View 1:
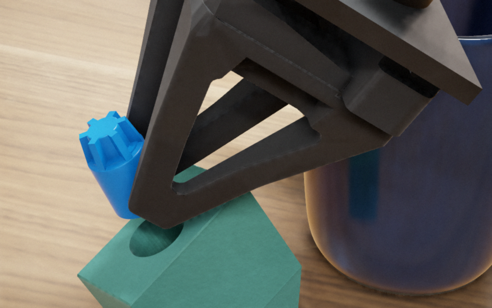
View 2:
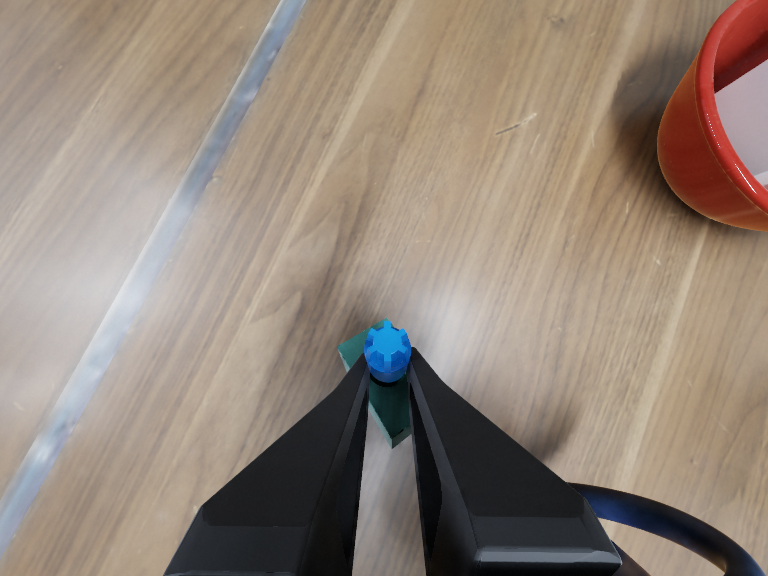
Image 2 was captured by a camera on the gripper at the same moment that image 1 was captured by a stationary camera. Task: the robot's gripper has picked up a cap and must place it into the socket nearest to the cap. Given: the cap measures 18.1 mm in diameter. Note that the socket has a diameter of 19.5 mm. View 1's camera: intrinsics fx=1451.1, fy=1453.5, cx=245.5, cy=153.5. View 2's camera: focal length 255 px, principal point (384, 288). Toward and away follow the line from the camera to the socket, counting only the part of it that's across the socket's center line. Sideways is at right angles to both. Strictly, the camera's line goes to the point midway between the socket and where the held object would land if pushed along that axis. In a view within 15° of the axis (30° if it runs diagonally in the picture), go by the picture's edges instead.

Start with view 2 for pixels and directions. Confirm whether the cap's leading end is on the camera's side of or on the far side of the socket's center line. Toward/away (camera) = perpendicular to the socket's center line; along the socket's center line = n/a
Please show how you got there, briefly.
View 2: leading end at (387, 362), socket at (386, 367)
View 1: leading end at (142, 199), socket at (156, 233)
Let g be the gap along the axis, d the offset away from view 2's camera, and s the offset to the right in view 2
s ≈ 0.5 mm
In view 2 it looks 2.1 mm out along the axis: 0.35 g + 0.94 d - 0.01 s = 2.1
In view 1 it looks 10.7 mm out along the axis: 0.84 g + 0.15 d + 0.53 s = 10.7
Solving: g = 12.9 mm, d = -2.6 mm
Final answer: camera's side
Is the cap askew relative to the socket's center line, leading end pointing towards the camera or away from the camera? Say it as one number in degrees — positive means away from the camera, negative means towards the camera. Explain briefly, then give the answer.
If it were straight, the cap would be seen about 22° from end-on
It's seen about 15° from end-on
Its rear end leans 22 - 15 = 7° towards the camera, so its leading end points away from the camera
Final answer: 7
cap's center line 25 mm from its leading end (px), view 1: (107, 136)
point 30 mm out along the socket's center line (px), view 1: (105, 165)
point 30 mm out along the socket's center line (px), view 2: (385, 339)
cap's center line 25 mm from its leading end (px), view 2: (387, 343)
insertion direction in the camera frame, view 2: [0.02, 0.61, 0.79]
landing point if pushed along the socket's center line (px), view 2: (388, 372)
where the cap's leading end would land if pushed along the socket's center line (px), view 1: (163, 228)
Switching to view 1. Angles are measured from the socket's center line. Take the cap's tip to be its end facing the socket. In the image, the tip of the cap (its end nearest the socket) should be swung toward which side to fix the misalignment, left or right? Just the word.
right
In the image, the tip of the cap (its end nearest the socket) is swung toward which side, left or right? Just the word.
left
